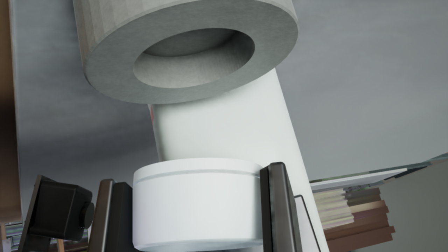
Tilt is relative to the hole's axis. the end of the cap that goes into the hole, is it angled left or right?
right

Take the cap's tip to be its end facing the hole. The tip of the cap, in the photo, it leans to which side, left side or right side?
right

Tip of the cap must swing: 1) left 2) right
1

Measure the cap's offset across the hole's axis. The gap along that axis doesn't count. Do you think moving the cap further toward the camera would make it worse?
Yes

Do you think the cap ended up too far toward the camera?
Yes

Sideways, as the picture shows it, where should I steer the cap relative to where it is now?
Further right

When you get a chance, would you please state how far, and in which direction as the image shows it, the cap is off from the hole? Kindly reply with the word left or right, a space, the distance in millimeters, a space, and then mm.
left 6 mm

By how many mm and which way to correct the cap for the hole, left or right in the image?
6 mm right
